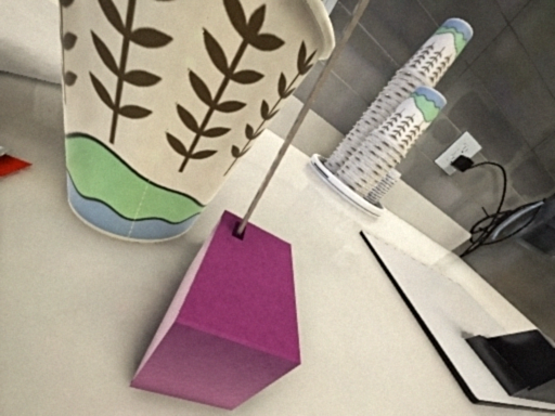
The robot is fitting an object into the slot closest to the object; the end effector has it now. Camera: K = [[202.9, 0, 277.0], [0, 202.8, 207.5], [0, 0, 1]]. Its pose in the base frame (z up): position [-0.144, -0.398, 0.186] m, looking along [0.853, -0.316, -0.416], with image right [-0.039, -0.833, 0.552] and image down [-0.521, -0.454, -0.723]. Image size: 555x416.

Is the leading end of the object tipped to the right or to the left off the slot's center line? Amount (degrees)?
Right, 5°
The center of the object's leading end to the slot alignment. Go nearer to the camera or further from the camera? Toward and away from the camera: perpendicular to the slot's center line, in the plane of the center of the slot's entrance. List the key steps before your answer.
Leading end at x=238, y=232, slot at x=239, y=230
Gap along the axis ≈ 1.3 mm
Pushed straight in, it lands at x=237, y=234
Its miss has a component of 4.6 px nearer to the camera
Scale that way ≈ 1.55 px/mm
Offset = 4.6 / 1.55 = 3.0 mm
=> Further
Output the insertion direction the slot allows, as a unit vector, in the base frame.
[0.00, 0.00, -1.00]
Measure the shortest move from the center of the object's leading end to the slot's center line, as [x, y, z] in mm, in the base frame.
[2.9, -0.5, 0.0]
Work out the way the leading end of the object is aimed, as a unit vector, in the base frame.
[0.03, -0.10, -0.99]
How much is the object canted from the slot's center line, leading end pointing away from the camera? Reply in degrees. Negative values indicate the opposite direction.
3
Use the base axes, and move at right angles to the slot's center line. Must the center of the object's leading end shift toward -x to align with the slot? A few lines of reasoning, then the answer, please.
Move to the right ≈ -0.2 mm, along [-0.25, -0.97, 0.00]
Move further from the camera ≈ 3.0 mm, along [0.97, -0.25, 0.00]
x: -0.2 × -0.25 + 3.0 × 0.97 = 3.0 mm
=> No
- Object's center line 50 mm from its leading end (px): x=309, y=102
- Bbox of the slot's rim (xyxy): [231, 220, 246, 241]
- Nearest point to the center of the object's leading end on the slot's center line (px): x=240, y=228
